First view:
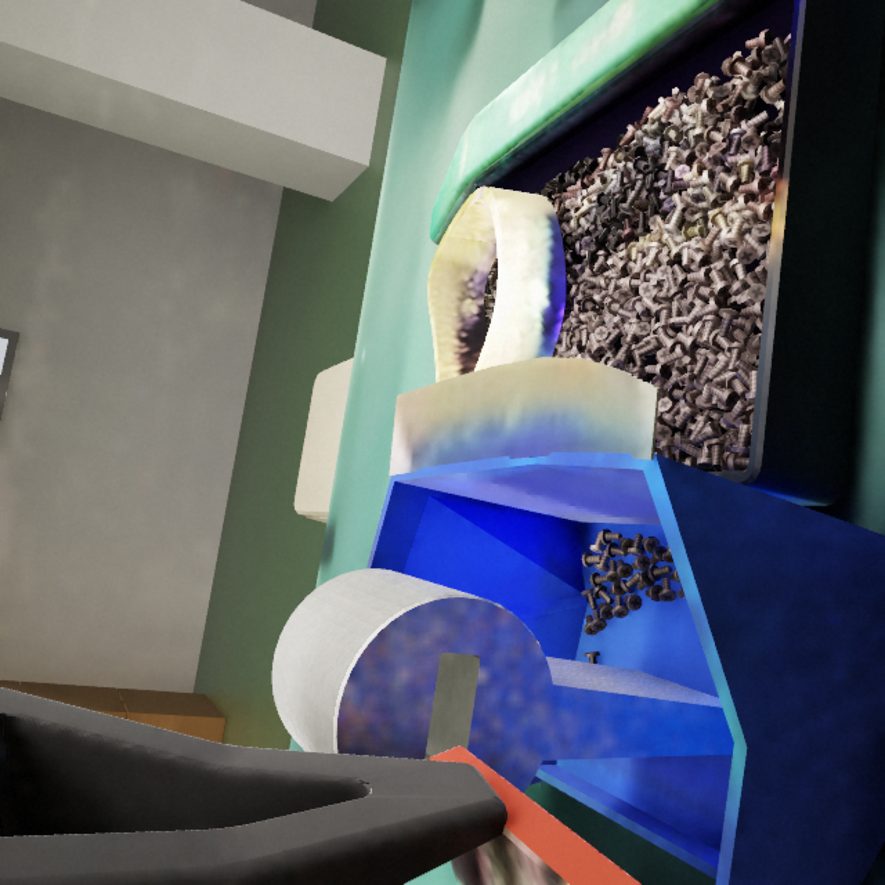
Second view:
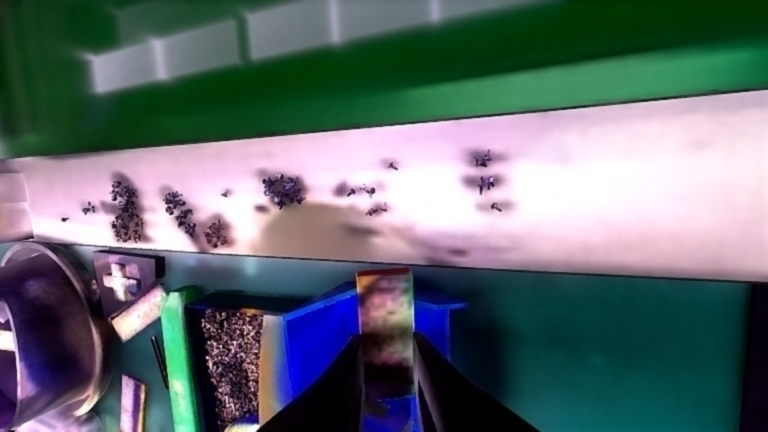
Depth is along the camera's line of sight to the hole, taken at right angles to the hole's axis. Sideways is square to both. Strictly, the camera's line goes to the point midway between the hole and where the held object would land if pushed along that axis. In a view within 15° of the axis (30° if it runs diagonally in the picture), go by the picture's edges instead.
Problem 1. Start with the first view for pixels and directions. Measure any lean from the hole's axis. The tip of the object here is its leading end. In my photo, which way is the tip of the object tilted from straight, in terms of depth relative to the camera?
Away from the camera
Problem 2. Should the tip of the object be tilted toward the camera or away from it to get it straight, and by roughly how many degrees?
Toward the camera, 3.7°
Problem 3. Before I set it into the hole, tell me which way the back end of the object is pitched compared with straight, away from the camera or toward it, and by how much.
Toward the camera by 3.7°
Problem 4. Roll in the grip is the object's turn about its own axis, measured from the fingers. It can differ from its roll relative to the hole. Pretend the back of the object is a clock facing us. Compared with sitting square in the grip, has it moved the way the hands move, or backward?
It has moved backward, 6.0°.
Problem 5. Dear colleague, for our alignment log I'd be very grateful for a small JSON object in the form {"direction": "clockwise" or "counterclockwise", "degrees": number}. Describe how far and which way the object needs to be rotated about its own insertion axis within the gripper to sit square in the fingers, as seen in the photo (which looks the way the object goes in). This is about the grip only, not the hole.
{"direction": "clockwise", "degrees": 6.0}
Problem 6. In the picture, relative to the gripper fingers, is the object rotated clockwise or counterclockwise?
It's rotated counterclockwise.
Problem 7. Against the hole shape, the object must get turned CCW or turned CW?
CW
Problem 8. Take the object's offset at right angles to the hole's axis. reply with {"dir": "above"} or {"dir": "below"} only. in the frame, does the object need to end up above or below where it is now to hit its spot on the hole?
{"dir": "above"}
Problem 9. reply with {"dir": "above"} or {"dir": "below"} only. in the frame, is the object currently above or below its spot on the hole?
{"dir": "below"}
